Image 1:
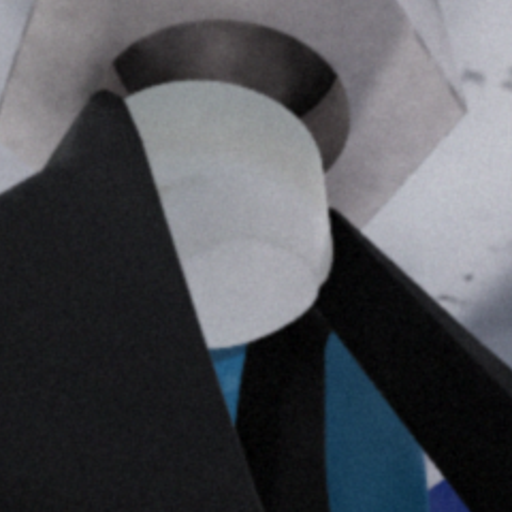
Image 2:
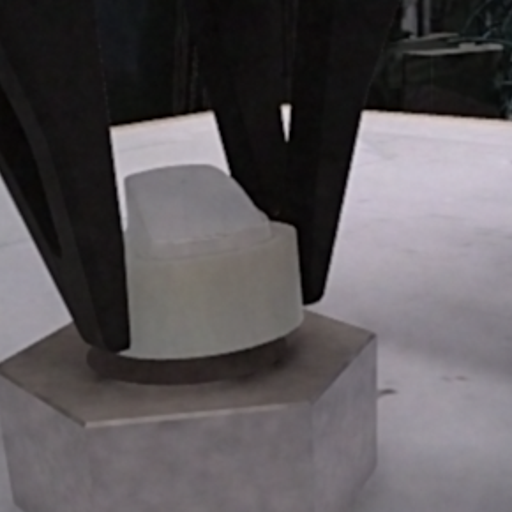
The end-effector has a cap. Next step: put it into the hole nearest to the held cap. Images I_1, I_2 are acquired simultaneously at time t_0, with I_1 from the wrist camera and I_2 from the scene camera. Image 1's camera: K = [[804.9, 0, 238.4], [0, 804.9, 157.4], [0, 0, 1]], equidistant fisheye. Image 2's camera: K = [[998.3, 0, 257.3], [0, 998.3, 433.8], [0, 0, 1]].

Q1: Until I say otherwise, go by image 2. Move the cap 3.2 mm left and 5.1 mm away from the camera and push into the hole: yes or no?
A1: No. Tilt the cap's back end 4° right and 3° toward the camera, pivoting on its leading end. Then make that move, and slide it straight in.
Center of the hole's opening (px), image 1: [221, 124]
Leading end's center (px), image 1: [201, 179]
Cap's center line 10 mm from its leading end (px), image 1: [197, 235]
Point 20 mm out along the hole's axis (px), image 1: [214, 246]
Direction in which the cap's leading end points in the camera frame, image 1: [0.01, -0.65, 0.76]
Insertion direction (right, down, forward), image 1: [0.03, -0.72, 0.70]
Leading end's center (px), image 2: [205, 328]
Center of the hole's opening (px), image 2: [187, 348]
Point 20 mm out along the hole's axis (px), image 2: [177, 228]
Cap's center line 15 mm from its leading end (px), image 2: [191, 235]
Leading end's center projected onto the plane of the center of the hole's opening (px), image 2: [207, 357]
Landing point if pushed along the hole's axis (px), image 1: [203, 153]
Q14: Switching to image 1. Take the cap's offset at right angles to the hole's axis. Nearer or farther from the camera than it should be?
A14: farther
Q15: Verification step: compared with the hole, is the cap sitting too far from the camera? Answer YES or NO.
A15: YES
